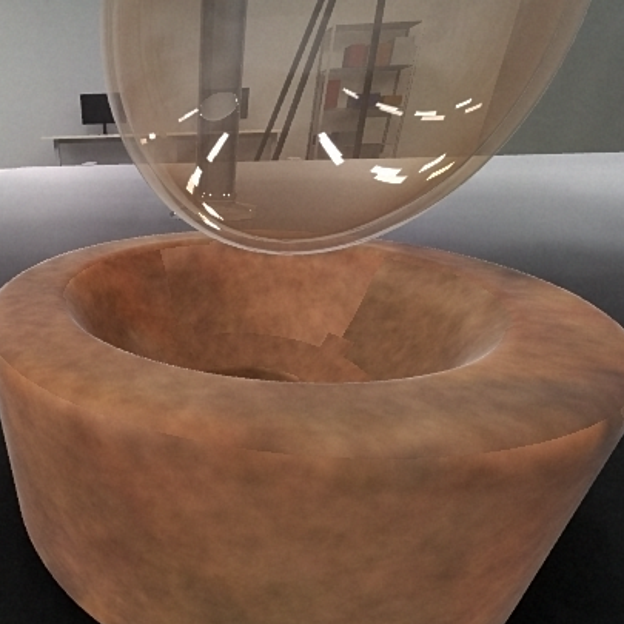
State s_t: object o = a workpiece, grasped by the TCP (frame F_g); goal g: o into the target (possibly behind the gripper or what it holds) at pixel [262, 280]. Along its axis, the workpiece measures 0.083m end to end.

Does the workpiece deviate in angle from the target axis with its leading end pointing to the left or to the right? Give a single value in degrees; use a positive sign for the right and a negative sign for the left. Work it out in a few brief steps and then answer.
Leading end at [279, 250]
20 mm back along its center line: [302, 82]
If it were straight, that would be at [300, 82]
The difference has a component of 2.3 px to the right
At about 8.77 px/mm, that's 2.3 / 8.77 = 0.3 mm
Its upper end leans asin(0.3 / 20) = 1° that way, so its leading end points to the left
Answer: -1

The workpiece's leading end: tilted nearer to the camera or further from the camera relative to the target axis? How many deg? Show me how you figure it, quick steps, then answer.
If it were straight, the workpiece would be seen about 77° from end-on
It's seen about 78° from end-on
Its upper end leans 78 - 77 = 1° further from the camera, so its leading end points nearer to the camera
Answer: nearer, 1°

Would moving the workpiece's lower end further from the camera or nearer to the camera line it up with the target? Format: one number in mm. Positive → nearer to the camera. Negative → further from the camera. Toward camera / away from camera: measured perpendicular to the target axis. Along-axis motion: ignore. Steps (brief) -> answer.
Leading end at [279, 250], target at [262, 280]
Gap along the axis ≈ 3.9 mm
Pushed straight in, it lands at [276, 277]
Its miss has a component of 3.7 px further from the camera
Scale that way ≈ 2.0 px/mm
Offset = 3.7 / 2.0 = 1.8 mm
Answer: 1.8
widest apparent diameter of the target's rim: 448 px
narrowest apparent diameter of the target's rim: 136 px
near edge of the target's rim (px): [247, 374]
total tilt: 1°
